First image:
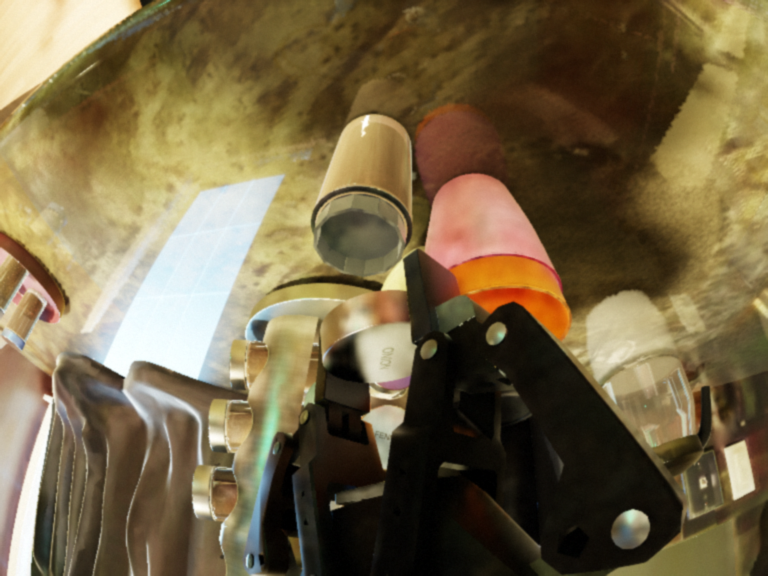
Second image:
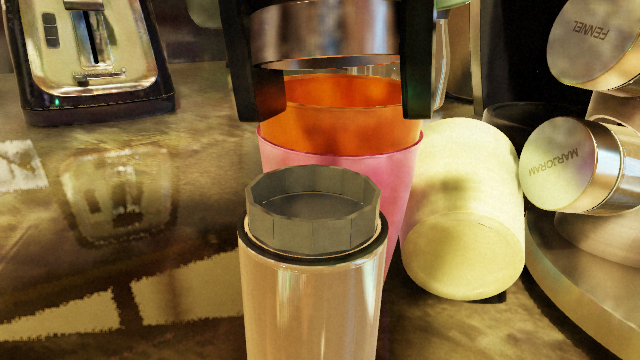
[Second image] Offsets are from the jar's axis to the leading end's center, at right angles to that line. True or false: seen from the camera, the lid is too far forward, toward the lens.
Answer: False
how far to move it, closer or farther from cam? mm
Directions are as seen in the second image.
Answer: closer, 14 mm
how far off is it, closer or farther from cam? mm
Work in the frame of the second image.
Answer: farther, 14 mm
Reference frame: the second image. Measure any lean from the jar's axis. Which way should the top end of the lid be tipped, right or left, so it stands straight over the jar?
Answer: It should be tipped right.
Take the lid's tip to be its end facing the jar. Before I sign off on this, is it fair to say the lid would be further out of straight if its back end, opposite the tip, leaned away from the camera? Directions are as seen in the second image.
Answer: Yes
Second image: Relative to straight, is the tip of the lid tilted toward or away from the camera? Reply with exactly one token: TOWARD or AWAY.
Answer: TOWARD
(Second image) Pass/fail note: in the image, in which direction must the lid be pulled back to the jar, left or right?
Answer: Left
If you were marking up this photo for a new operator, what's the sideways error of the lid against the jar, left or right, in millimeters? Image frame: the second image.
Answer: Right, 4 mm
